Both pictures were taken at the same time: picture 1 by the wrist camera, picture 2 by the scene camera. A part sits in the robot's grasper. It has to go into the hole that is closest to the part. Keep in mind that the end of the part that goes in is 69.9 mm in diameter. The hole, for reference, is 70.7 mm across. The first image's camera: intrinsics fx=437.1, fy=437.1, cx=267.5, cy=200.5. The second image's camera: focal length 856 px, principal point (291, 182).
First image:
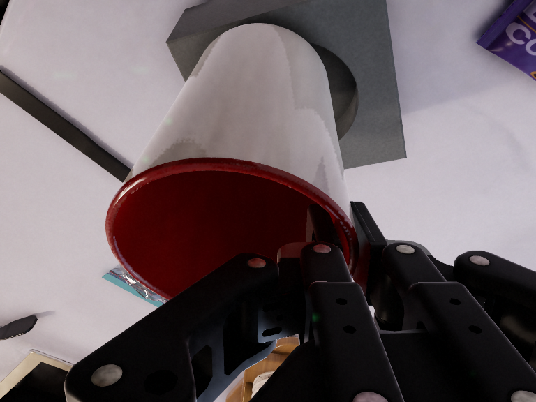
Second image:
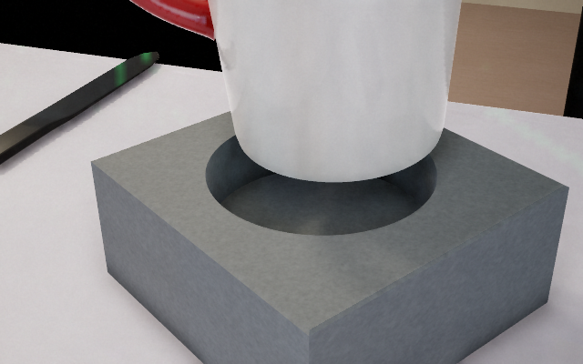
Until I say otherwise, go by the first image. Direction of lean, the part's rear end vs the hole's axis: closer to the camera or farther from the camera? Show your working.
If it were straight, the part would be seen about 30° from end-on
It's seen about 32° from end-on
Its rear end leans 32 - 30 = 2° farther from the camera, so its leading end points closer to the camera
So: farther

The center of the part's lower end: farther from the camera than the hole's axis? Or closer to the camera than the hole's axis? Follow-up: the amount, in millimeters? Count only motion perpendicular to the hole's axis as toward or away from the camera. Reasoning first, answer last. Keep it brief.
The first image: leading end at (262, 85), hole at (291, 104)
The second image: leading end at (338, 129), hole at (320, 168)
Let g be the gap along the axis, d the offset away from the first image's camera, and s the offset to the right in the first image
s ≈ -16.5 mm
In the first image it looks -8.6 mm out along the axis: 0.52 g + 0.85 d + 0.06 s = -8.6
In the second image it looks 12.9 mm out along the axis: 0.86 g - 0.16 d - 0.49 s = 12.9
Solving: g = 3.5 mm, d = -11.1 mm
So: closer, 11.1 mm

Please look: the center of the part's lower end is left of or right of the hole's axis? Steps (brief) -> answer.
Leading end at (262, 85), hole at (291, 104)
Gap along the axis ≈ 3.6 mm
Pushed straight in, it lands at (263, 81)
Its miss has a component of 31.4 px left
Scale that way ≈ 1.89 px/mm
Offset = 31.4 / 1.89 = 16.6 mm
So: left
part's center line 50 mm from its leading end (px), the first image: (251, 147)
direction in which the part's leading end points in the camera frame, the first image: [0.09, -0.73, 0.68]
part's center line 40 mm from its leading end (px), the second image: (335, 12)
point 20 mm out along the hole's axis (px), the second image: (321, 110)
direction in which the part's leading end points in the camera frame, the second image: [0.06, 0.84, 0.53]
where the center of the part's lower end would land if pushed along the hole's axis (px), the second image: (338, 139)

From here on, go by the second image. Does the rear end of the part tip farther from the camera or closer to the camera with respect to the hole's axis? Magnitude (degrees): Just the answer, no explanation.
closer, 1 degree

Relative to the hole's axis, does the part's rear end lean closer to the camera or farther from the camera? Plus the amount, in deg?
closer, 1 degree
